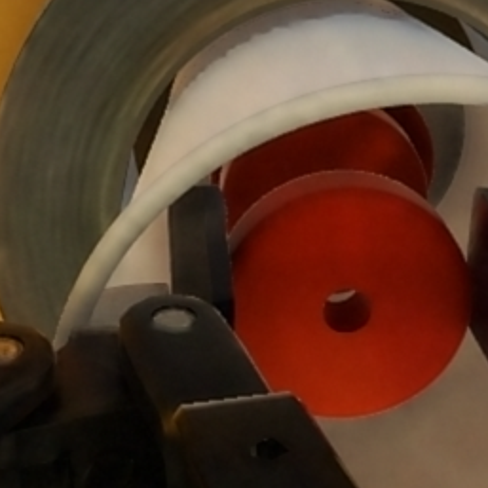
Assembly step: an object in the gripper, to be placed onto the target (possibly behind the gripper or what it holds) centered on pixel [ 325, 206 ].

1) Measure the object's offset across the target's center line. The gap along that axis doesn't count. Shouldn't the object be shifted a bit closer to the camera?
No
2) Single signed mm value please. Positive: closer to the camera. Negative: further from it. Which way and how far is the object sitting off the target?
2.1
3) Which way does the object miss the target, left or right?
left
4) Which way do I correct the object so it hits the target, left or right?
right
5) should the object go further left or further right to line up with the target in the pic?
further right
